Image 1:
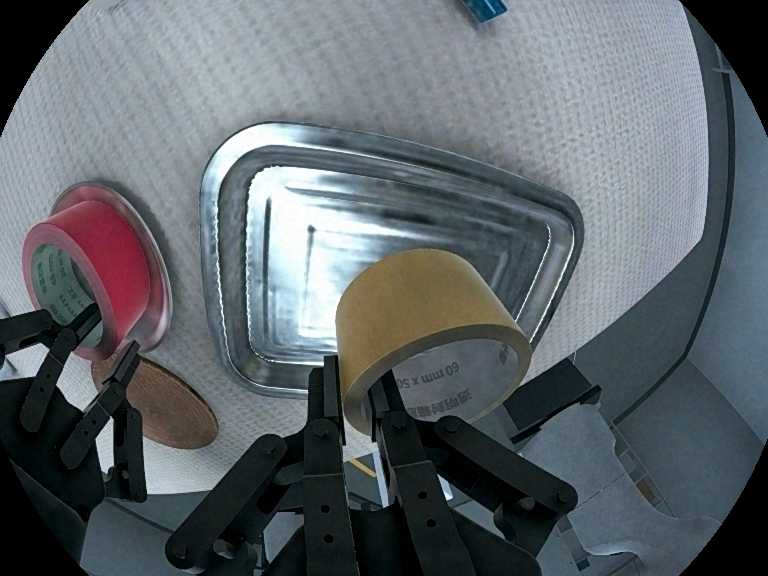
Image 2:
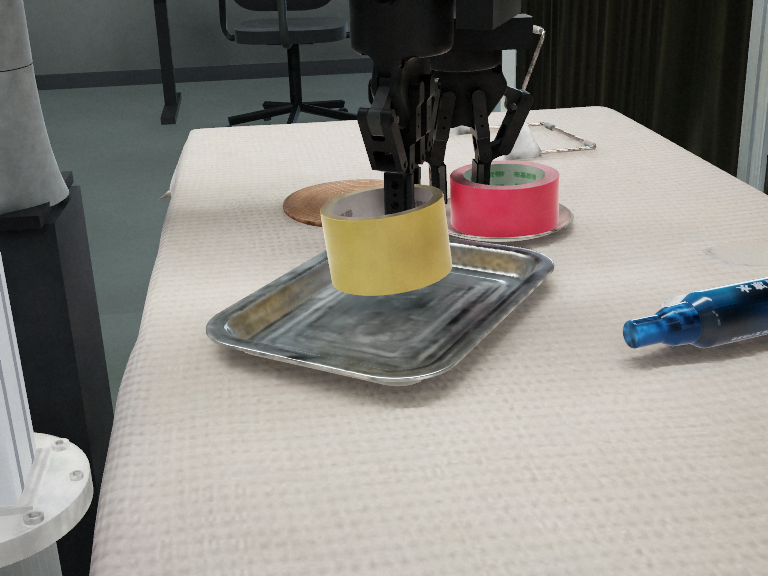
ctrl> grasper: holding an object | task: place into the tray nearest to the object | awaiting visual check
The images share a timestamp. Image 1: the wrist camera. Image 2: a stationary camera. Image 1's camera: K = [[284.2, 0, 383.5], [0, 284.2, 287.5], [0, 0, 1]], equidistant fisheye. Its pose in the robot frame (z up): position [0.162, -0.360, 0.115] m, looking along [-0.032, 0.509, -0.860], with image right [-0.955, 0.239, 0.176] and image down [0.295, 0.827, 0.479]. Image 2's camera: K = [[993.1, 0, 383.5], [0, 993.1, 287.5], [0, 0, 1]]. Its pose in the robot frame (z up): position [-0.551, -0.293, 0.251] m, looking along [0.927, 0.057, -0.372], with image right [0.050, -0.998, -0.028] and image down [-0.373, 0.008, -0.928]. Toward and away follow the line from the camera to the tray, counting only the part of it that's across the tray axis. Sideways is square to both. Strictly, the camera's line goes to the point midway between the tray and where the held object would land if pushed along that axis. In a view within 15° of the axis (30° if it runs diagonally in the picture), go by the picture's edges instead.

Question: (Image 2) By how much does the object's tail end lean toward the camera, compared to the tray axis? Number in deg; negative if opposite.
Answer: -2
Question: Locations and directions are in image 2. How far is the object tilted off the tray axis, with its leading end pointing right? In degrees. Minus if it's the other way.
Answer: 6
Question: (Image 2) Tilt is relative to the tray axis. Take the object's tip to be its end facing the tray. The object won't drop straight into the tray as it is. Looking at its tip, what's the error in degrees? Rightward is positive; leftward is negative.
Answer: +6°
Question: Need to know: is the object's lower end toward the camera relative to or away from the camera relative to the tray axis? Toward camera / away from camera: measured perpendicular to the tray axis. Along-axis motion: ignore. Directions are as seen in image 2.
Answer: away
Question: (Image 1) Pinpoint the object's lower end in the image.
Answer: [413, 317]
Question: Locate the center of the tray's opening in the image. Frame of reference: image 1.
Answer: [412, 305]
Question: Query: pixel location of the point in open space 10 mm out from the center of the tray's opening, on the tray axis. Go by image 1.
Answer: [416, 314]
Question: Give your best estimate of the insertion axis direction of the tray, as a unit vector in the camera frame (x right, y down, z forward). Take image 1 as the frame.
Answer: [-0.18, -0.48, 0.86]
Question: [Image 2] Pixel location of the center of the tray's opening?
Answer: [391, 290]
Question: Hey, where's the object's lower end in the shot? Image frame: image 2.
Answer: [392, 273]
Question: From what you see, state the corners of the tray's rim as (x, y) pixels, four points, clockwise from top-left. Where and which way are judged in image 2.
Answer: [206, 330], [372, 230], [548, 256], [417, 376]
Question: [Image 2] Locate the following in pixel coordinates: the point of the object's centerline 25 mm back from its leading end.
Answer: [387, 241]
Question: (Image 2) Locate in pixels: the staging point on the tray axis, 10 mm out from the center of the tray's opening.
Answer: [390, 278]
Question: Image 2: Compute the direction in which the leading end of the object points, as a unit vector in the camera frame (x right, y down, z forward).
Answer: [0.14, 0.93, 0.34]
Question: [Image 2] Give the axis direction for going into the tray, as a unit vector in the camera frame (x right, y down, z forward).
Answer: [0.03, 0.93, 0.37]
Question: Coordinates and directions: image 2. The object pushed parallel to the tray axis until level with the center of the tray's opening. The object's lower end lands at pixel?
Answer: [392, 289]
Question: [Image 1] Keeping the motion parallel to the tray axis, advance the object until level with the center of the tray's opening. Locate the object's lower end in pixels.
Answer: [407, 305]
